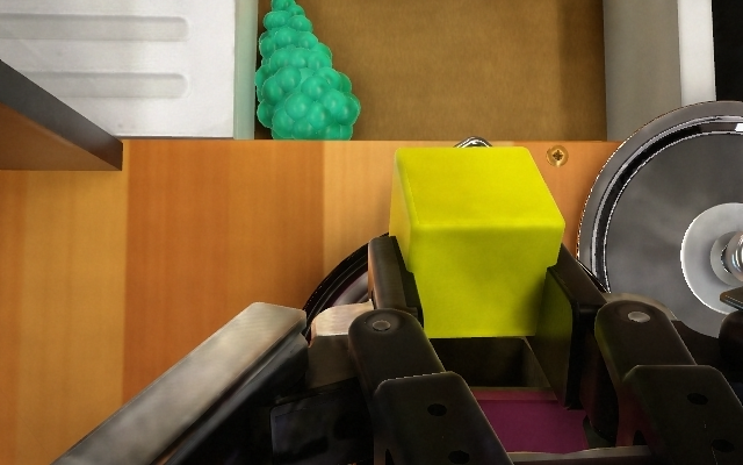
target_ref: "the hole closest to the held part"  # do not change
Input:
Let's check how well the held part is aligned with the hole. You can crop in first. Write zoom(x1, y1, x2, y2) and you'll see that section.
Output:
zoom(240, 25, 680, 465)
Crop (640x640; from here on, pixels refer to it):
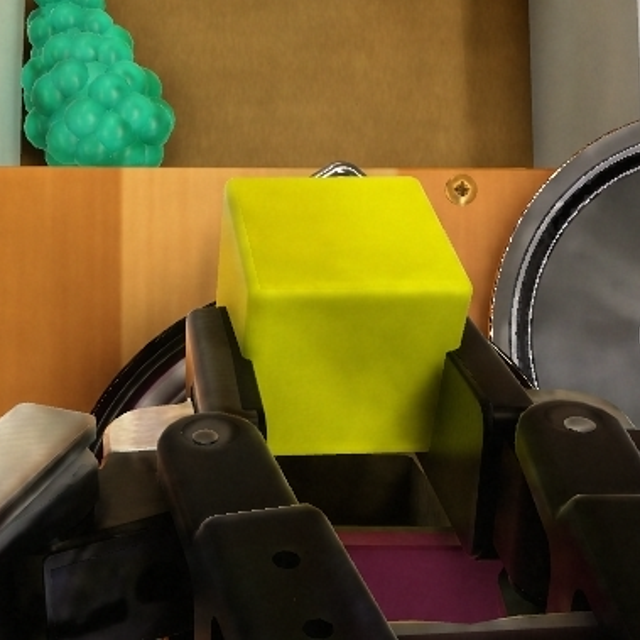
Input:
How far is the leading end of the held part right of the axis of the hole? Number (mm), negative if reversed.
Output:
-3.1
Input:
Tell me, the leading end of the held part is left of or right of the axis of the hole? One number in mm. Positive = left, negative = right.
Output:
3.1
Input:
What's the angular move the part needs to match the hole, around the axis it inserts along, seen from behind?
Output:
4 degrees clockwise
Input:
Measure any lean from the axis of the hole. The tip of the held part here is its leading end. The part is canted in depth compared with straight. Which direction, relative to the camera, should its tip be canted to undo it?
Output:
Toward the camera
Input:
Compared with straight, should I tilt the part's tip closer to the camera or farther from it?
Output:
Closer to the camera.
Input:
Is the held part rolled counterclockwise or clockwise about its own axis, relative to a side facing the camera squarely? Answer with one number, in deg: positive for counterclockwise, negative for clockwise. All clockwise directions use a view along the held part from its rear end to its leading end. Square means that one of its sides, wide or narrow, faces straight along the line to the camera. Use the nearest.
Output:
16
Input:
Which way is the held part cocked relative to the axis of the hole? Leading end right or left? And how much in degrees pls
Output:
5° left
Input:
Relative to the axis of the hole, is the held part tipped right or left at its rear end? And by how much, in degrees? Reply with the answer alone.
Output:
5° right
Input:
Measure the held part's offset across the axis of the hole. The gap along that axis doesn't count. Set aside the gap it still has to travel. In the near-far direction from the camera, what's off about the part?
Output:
It's too near the camera.
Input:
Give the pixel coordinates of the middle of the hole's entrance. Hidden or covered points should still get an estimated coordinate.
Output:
x=334, y=486
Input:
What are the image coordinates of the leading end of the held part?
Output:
x=318, y=391
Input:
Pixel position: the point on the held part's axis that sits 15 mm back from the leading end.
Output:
x=330, y=310
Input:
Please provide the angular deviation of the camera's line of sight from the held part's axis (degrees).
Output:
51
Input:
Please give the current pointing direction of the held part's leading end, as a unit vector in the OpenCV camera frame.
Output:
[-0.05, 0.81, 0.58]
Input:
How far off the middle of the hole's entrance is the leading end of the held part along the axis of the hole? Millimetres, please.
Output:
17.4 mm
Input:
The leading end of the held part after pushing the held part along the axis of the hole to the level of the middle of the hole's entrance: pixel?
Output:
x=313, y=500
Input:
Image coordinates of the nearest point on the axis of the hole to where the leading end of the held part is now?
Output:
x=339, y=380
